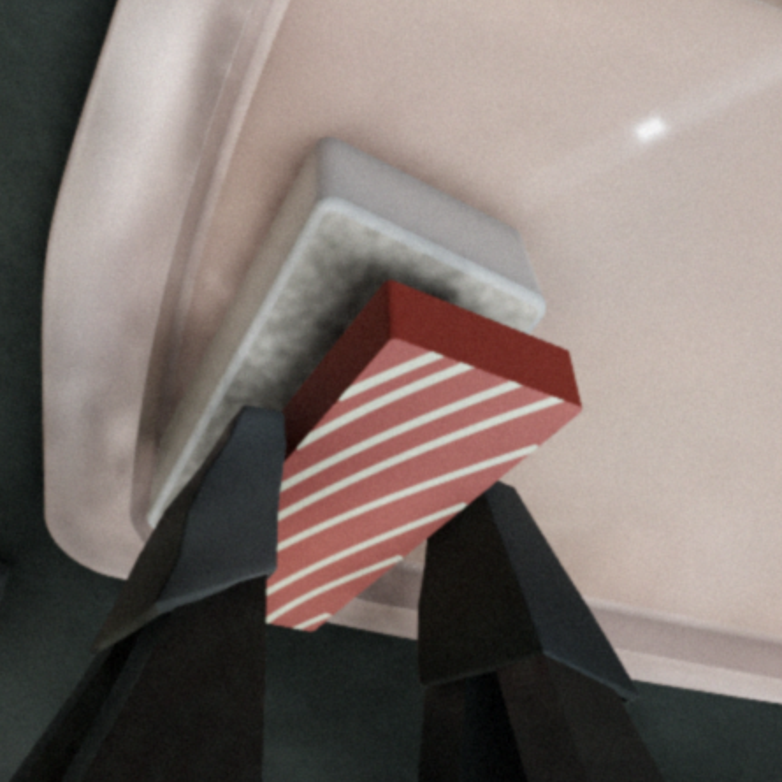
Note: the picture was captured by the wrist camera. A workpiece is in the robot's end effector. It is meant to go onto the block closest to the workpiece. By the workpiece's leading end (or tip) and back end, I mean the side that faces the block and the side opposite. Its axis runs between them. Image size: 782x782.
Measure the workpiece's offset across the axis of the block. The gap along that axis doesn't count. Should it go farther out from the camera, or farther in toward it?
Farther out from the camera, 3 mm.
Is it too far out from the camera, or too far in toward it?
Too far in toward the camera, 3 mm.
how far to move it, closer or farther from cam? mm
farther, 3 mm
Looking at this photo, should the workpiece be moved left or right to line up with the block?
It should be moved left.
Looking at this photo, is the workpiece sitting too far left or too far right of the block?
It's sitting too far right.
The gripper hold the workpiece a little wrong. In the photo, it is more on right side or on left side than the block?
Right side
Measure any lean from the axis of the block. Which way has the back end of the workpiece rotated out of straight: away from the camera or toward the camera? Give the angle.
Away from the camera, 13.3°
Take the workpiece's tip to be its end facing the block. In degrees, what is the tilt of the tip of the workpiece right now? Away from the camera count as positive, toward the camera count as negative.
-13.3°
